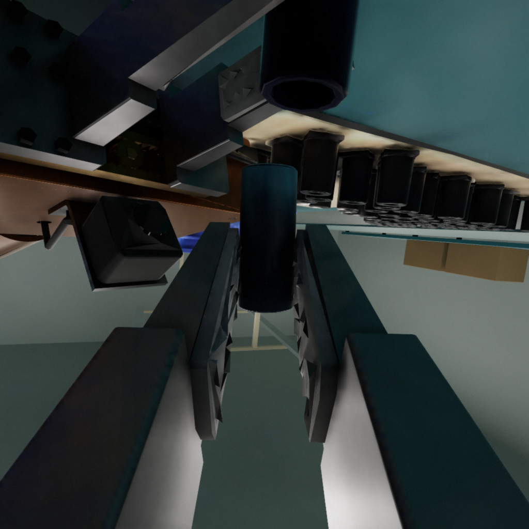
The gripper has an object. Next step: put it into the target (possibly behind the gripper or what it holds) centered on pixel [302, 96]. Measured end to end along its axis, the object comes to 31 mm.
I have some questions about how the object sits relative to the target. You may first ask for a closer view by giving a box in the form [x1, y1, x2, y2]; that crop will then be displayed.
[130, 10, 450, 330]
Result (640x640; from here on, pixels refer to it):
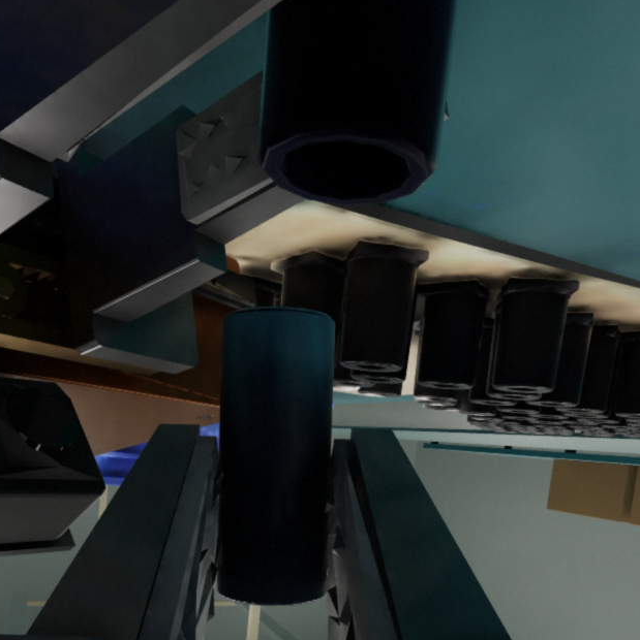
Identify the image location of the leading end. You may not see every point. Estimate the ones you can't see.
(278, 318)
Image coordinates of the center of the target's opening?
(344, 172)
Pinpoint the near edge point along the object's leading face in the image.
(277, 305)
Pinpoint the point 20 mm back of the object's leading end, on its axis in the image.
(273, 498)
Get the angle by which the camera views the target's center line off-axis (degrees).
68
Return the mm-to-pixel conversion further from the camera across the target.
4.1
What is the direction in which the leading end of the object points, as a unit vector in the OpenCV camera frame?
[0.03, -1.00, -0.09]
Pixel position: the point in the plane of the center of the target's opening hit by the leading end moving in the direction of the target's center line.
(293, 168)
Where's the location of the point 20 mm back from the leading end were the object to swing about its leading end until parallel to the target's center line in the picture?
(260, 497)
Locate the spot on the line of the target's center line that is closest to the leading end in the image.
(328, 323)
